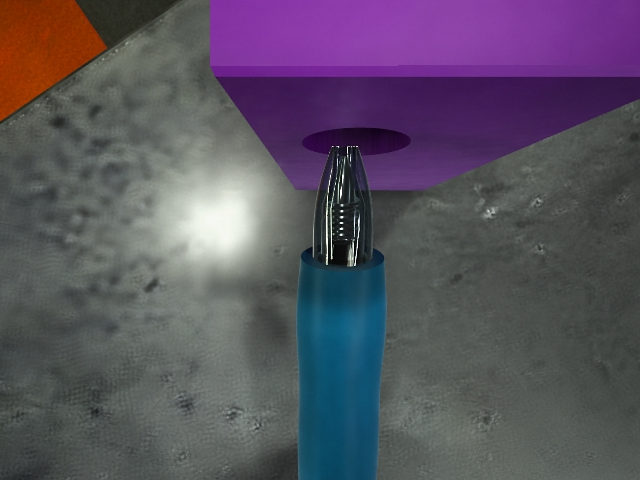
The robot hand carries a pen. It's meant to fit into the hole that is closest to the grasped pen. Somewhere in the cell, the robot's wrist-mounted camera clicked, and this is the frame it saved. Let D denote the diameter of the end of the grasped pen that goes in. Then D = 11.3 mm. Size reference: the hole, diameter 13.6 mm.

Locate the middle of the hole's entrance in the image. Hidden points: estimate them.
[355, 143]

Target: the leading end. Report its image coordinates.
[344, 146]

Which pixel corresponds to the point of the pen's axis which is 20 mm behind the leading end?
[341, 314]

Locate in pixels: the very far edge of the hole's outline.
[354, 155]

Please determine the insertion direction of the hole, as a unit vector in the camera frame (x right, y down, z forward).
[0.01, -1.00, -0.02]

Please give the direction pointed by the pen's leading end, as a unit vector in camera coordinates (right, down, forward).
[0.00, -0.96, -0.29]

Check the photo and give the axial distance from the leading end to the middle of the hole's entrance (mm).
2.1

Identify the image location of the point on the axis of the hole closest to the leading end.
[355, 160]

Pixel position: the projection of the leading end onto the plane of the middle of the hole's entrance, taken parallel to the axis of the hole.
[344, 126]

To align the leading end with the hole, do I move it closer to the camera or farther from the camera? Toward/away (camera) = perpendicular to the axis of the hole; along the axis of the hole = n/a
farther

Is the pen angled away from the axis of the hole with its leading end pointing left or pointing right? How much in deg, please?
1 degree right

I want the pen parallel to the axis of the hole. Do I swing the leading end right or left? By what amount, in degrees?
1 degree left

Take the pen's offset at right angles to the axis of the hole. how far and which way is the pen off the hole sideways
1.2 mm left

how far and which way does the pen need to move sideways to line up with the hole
1.2 mm right

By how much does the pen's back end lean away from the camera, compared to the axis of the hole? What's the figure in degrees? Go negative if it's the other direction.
16

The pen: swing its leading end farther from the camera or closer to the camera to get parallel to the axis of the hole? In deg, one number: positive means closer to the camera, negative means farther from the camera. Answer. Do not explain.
-16

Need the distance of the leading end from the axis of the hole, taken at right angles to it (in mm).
7.2
